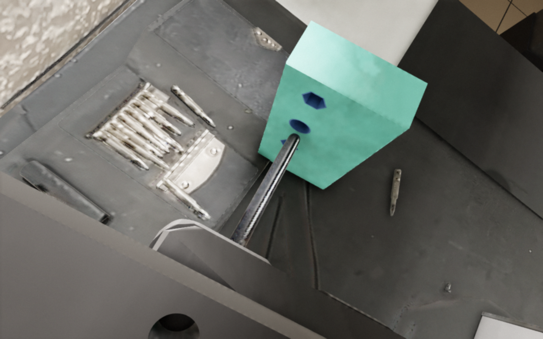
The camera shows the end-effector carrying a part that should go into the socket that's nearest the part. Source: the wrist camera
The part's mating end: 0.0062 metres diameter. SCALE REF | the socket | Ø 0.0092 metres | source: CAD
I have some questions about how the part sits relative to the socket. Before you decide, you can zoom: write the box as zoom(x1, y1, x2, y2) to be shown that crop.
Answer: zoom(230, 110, 330, 210)
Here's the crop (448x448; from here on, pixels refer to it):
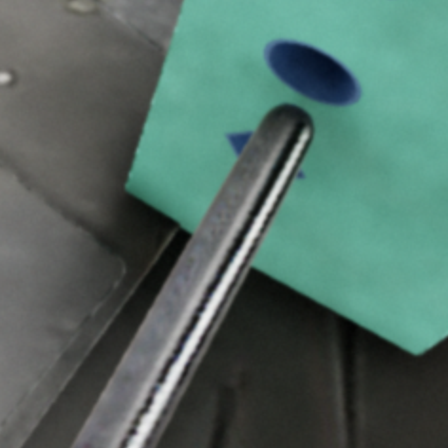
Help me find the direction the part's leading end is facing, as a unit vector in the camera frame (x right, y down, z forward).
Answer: [0.47, -0.85, 0.25]
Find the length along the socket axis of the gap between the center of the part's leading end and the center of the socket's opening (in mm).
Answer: 1.8 mm
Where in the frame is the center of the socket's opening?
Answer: (312,73)
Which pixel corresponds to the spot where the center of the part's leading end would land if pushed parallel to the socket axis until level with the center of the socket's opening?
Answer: (307,93)
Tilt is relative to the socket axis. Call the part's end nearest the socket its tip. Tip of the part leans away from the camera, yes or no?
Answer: No
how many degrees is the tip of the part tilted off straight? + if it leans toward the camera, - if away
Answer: +4°
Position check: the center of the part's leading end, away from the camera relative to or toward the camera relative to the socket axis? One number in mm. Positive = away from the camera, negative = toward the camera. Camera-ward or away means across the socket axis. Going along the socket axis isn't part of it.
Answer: 4.1
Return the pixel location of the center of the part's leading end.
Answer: (299,108)
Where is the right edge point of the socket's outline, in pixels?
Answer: (355,96)
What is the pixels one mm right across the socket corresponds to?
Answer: 10.5
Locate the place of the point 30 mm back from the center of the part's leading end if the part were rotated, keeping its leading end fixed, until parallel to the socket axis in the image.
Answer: (156,373)
